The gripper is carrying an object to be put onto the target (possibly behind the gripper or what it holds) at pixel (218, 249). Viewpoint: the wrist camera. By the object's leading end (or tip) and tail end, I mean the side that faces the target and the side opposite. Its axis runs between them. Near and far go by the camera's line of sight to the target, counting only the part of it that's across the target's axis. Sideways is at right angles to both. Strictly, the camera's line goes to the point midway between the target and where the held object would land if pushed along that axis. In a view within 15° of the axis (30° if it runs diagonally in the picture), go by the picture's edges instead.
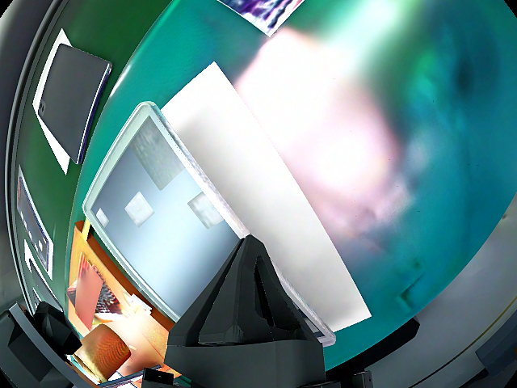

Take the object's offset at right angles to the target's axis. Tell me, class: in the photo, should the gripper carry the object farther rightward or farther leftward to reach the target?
It should carry it farther rightward.
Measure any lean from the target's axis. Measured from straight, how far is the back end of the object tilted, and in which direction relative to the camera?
10°, away from the camera
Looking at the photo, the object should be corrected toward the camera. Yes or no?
Yes
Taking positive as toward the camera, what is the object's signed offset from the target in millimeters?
-21 mm
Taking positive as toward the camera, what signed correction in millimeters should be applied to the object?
+21 mm
